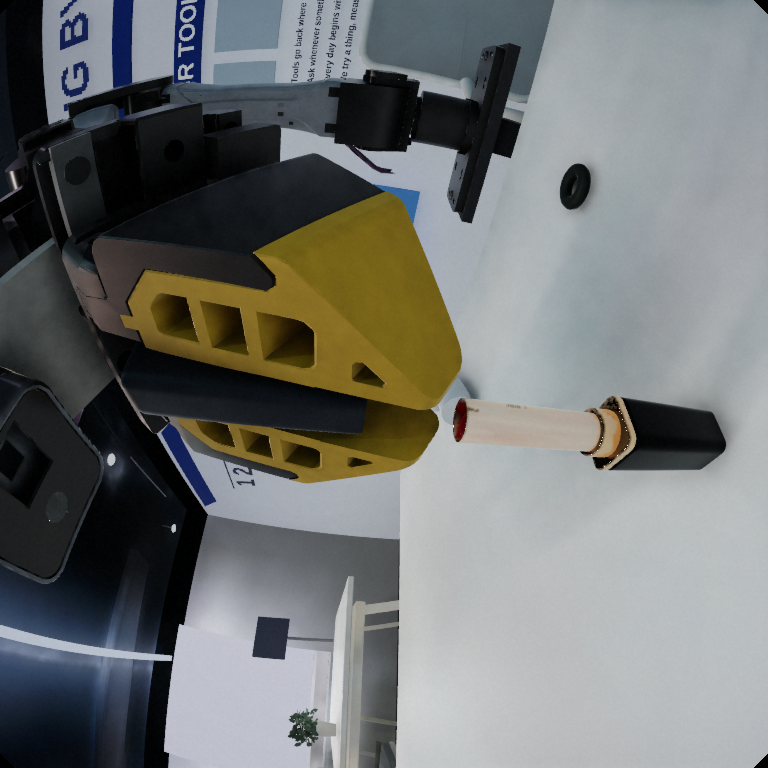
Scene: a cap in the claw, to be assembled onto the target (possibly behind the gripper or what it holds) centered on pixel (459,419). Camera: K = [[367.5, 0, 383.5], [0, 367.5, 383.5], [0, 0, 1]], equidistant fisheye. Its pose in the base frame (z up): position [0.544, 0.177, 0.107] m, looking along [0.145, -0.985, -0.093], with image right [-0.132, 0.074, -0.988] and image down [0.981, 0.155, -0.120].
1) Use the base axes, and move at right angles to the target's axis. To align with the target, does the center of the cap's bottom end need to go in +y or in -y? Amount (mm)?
5.8 mm +y
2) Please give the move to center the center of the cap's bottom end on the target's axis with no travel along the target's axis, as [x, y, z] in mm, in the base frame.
[2.5, 5.8, 0.0]
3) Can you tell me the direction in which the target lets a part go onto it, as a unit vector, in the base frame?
[0.00, 0.00, -1.00]
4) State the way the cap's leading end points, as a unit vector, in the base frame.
[-0.04, -0.02, -1.00]
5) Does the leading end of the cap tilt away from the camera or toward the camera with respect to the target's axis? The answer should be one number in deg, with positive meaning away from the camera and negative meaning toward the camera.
+1
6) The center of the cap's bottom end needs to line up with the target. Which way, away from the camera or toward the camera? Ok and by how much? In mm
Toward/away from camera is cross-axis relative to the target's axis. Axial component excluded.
5.2 mm toward
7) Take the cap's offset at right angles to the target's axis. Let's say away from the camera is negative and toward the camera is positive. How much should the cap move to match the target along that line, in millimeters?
+5.2 mm
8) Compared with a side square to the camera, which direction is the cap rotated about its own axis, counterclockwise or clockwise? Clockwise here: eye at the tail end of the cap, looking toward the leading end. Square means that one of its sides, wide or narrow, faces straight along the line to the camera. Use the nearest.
counterclockwise
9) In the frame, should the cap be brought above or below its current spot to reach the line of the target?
Below
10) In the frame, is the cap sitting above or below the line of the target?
Above
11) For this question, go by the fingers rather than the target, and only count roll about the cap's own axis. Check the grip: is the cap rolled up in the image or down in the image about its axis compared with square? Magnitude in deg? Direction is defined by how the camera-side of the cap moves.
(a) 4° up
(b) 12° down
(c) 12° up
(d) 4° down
d
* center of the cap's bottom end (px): (365,391)
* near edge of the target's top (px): (466,421)
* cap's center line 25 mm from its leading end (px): (248,382)
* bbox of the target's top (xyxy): [452, 397, 466, 442]
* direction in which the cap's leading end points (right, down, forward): [0.99, 0.08, 0.11]
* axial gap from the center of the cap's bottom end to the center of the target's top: 19.4 mm
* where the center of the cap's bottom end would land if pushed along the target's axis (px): (454,402)
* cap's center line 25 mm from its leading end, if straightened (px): (249,377)
